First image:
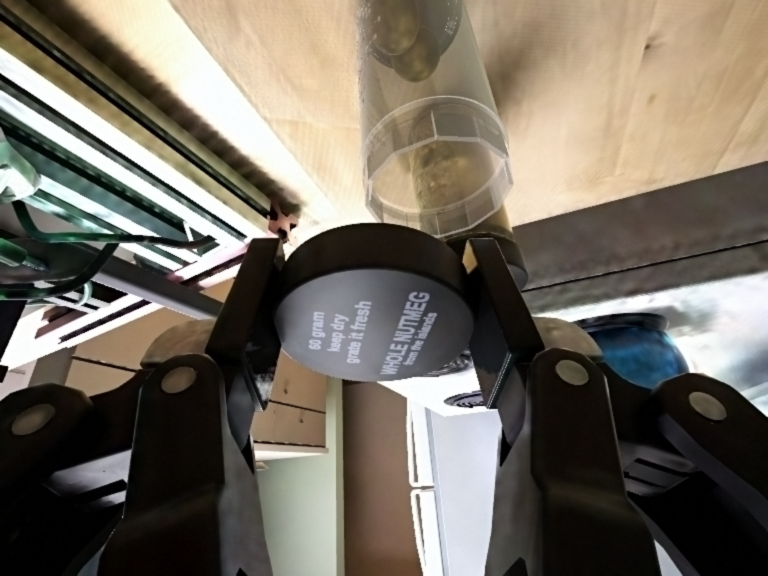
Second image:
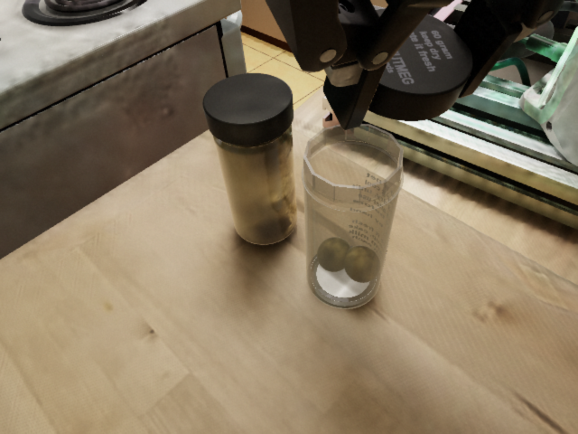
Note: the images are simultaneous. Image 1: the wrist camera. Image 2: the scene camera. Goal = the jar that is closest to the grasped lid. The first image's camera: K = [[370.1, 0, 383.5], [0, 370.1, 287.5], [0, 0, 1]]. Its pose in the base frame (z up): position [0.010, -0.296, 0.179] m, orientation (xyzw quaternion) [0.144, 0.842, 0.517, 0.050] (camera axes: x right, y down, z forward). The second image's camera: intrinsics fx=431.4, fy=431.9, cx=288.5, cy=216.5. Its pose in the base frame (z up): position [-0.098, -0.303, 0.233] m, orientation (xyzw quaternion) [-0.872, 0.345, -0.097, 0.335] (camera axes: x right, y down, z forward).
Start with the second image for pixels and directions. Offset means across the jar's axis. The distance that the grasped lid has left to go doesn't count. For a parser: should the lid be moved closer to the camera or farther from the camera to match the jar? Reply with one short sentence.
It should be moved closer to the camera.
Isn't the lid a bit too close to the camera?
No
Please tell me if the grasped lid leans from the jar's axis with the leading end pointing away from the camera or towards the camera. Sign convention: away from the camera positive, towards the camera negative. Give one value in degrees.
+8.7
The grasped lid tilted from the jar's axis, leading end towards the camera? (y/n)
No
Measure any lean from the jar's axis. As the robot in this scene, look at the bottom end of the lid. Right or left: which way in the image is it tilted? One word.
left
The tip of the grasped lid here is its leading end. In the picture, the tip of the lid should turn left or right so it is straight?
right
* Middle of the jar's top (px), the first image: [438, 195]
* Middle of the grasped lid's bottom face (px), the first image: [375, 294]
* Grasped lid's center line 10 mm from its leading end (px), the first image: [374, 325]
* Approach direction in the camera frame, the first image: [-0.06, -0.89, 0.46]
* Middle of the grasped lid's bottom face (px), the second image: [397, 75]
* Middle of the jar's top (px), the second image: [352, 153]
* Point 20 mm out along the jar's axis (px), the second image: [355, 116]
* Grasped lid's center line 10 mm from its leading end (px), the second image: [405, 55]
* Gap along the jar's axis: 30.6 mm
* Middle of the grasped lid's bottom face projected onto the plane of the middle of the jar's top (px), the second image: [389, 134]
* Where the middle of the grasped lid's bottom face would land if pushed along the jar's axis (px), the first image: [369, 205]
